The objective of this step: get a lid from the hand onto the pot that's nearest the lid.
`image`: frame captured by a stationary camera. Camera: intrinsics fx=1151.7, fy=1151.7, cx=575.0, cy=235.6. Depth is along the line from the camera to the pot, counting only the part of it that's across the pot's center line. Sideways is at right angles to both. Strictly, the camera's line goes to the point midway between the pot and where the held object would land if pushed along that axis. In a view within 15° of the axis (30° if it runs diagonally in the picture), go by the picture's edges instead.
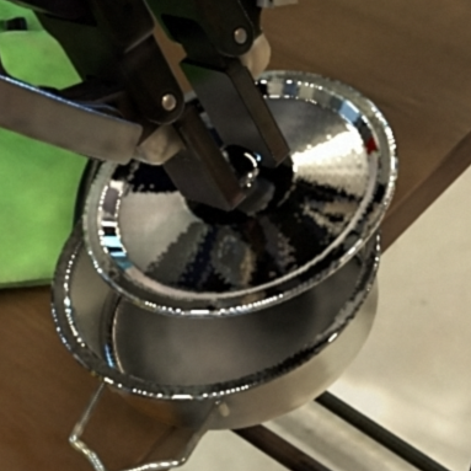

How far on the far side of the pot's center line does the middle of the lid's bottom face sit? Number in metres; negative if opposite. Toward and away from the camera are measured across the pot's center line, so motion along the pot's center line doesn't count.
0.018

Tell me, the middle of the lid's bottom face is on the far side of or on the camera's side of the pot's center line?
Far side

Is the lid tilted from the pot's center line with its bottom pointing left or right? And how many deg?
Right, 4°

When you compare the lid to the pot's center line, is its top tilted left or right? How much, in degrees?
Left, 4°
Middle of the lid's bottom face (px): (243, 189)
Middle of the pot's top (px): (217, 256)
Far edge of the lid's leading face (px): (207, 106)
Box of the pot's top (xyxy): [51, 138, 379, 398]
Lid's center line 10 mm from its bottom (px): (232, 168)
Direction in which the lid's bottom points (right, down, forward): [0.10, 0.60, 0.79]
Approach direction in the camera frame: [0.03, 0.62, 0.78]
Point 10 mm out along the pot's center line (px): (208, 236)
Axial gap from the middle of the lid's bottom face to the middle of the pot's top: 0.005 m
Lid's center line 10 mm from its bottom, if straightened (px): (235, 168)
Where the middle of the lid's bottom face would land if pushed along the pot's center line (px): (247, 200)
